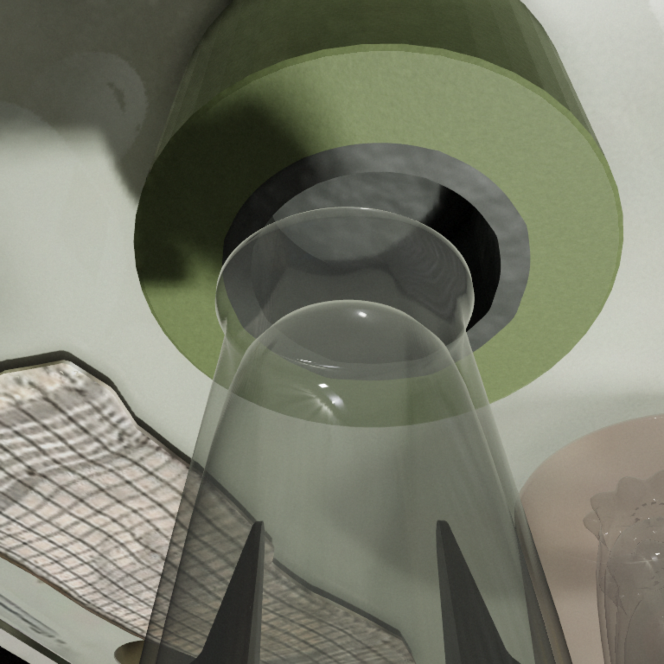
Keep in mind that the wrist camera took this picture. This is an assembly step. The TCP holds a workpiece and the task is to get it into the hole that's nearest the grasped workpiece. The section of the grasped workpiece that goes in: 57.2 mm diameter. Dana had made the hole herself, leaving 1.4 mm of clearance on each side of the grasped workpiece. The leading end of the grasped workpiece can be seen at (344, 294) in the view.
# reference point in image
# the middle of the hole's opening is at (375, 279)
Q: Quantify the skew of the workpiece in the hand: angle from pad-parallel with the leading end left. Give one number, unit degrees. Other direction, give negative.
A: 0

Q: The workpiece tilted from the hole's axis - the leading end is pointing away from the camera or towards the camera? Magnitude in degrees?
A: towards, 8°

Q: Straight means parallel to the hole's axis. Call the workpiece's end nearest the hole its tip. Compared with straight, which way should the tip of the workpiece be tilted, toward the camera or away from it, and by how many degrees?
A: Away from the camera, 8°

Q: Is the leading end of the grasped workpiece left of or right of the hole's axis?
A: left

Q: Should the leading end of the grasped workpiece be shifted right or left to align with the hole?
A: right

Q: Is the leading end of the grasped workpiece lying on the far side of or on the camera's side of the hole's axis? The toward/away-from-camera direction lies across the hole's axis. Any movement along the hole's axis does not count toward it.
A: camera's side

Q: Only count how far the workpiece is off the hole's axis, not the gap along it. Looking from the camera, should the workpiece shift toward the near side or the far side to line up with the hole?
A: Far side

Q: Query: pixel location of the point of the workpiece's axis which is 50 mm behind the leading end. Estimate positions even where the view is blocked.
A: (349, 500)

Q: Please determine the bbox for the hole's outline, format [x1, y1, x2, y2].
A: [251, 172, 500, 363]

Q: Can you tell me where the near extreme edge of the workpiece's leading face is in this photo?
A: (341, 202)

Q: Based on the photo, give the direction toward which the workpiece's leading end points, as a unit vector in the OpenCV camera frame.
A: [-0.01, -0.79, 0.61]

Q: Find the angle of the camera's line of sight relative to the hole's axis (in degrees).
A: 40°

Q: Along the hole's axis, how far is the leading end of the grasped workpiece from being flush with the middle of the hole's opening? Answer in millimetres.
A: 11.4 mm

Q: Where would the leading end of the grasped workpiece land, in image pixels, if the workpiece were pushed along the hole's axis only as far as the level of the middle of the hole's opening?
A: (344, 262)

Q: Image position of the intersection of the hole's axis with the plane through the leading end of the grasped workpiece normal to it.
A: (376, 311)
